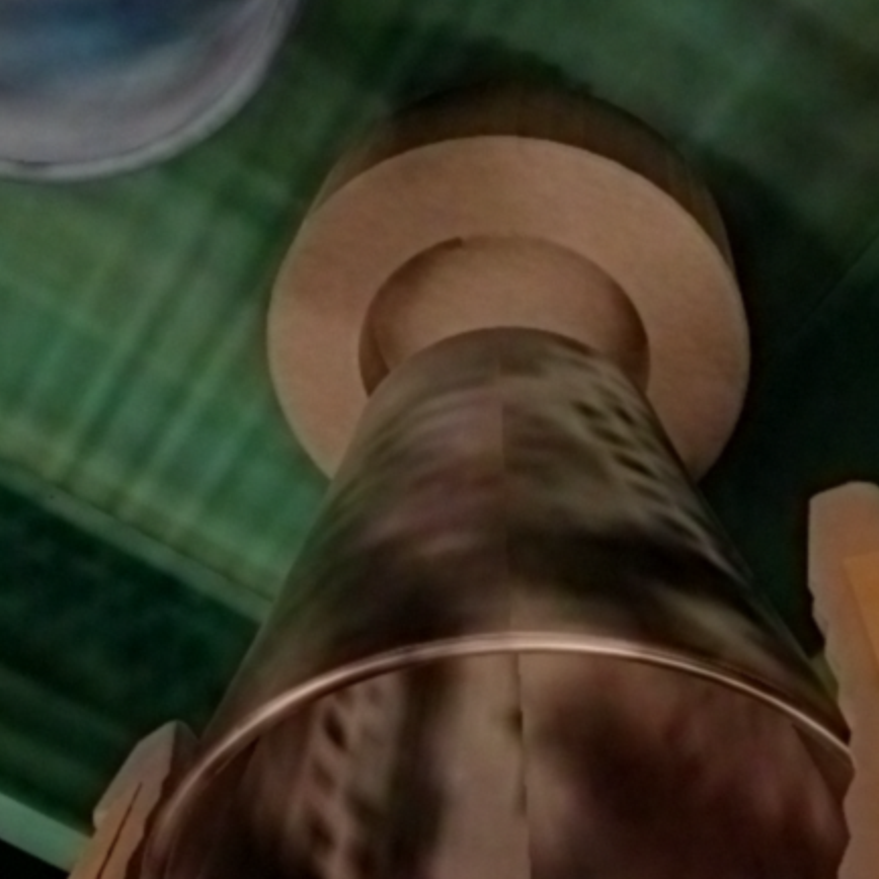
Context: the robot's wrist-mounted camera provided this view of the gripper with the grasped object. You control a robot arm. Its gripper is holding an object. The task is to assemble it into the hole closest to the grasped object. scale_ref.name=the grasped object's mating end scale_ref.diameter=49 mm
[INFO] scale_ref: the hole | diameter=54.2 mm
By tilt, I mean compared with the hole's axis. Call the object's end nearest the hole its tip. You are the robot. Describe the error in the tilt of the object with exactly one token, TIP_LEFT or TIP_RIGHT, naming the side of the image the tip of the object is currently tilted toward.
TIP_LEFT

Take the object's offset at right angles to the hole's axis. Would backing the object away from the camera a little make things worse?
No

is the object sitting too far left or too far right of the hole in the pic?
too far right
